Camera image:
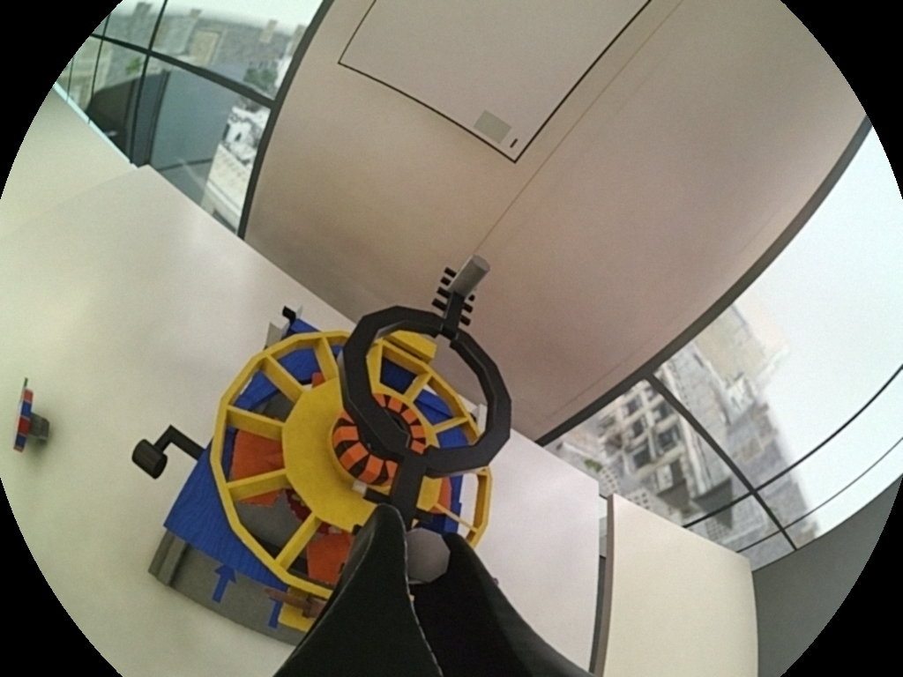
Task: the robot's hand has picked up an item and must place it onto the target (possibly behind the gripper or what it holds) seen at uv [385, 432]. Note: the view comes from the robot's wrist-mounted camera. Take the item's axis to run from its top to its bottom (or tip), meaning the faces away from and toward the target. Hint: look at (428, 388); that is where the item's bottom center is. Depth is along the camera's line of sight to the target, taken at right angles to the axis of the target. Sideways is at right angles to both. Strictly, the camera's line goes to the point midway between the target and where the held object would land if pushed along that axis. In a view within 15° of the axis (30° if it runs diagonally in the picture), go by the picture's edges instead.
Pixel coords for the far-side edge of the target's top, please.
(410, 406)
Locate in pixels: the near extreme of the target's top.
(357, 462)
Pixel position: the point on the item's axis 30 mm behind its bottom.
(464, 350)
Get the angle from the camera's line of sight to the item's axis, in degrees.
44 degrees
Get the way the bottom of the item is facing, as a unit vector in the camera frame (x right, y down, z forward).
[-0.53, 0.61, 0.59]
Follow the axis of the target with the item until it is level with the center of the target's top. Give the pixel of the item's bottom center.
(373, 446)
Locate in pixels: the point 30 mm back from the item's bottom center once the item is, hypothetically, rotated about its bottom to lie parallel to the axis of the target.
(464, 349)
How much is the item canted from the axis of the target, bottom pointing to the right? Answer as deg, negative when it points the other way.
0
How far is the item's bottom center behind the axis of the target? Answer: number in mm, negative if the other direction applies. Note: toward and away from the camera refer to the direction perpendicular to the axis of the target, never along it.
-14.4
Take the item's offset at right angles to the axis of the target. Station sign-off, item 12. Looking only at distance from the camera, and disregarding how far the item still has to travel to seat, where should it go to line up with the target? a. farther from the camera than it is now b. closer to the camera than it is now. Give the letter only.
a
